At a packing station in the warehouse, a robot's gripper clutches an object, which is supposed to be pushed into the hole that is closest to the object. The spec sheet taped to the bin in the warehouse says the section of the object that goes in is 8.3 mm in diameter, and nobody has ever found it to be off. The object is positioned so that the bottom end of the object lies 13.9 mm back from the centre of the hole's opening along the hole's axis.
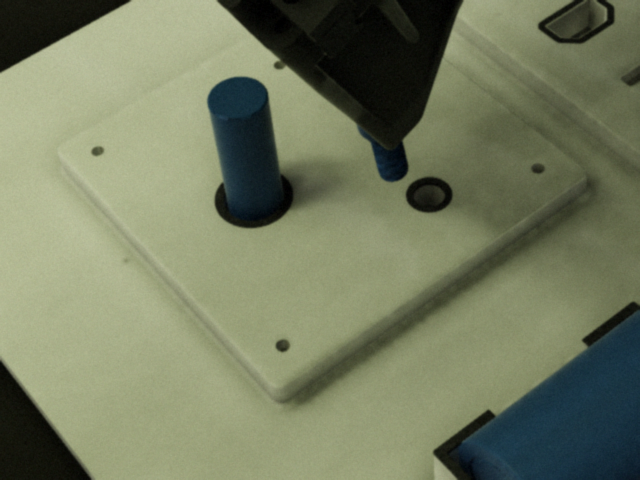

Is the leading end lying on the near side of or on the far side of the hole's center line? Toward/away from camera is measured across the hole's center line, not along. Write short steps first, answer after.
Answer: Leading end at (393, 169), hole at (429, 194)
Gap along the axis ≈ 13.9 mm
Pushed straight in, it lands at (395, 202)
Its miss has a component of 6.9 px to the near side
Scale that way ≈ 2.75 px/mm
Offset = 6.9 / 2.75 = 2.5 mm
Final answer: Near side
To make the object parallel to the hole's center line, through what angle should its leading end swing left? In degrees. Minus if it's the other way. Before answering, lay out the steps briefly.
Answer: Leading end at (393, 169)
10 mm back along its center line: (387, 147)
If it were straight, that would be at (392, 144)
The difference has a component of 4.7 px left
At about 3.79 px/mm, that's 4.7 / 3.79 = 1.2 mm
Its tail end leans asin(1.2 / 10) = 7° that way, so its leading end points right
Final answer: +7
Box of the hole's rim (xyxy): [413, 182, 445, 206]
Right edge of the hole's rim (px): (445, 194)
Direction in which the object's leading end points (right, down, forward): [0.20, 0.56, 0.80]
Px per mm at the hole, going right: 3.6
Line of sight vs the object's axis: 38°
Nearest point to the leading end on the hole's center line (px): (428, 161)
